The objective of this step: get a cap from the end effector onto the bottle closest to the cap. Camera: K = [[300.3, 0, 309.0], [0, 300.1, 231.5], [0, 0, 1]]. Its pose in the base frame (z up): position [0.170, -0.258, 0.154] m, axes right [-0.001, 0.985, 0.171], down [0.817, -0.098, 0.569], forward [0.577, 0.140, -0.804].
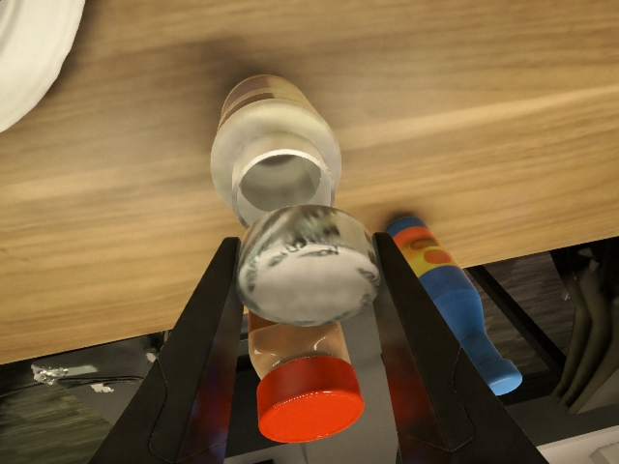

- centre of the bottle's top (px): (285, 199)
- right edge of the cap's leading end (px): (368, 240)
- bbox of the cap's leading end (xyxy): [243, 200, 368, 283]
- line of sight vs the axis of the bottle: 29.4°
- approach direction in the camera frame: [-0.17, -0.57, 0.80]
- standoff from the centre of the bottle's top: 7 mm
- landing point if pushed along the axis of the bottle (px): (302, 234)
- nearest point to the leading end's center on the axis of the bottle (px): (287, 212)

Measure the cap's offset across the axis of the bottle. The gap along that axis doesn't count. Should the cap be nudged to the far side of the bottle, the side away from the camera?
No

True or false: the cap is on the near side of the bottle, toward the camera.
False

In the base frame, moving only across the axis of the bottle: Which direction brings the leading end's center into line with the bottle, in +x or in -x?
-x

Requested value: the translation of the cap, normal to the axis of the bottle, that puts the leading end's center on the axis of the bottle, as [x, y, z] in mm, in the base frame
[-13.5, -5.1, 0.0]

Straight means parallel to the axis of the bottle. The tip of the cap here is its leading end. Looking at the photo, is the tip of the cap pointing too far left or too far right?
It's pointing too far right.

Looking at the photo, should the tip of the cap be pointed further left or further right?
It should be pointed further left.

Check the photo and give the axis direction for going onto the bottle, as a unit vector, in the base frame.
[0.00, 0.00, -1.00]

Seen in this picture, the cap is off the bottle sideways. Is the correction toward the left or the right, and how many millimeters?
Toward the left, 3 mm

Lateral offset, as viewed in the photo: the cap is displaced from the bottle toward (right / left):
Right

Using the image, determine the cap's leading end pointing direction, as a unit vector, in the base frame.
[-0.19, 0.13, -0.97]

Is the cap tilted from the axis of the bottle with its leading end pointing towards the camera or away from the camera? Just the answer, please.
towards

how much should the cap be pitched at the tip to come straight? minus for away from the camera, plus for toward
-9.3°
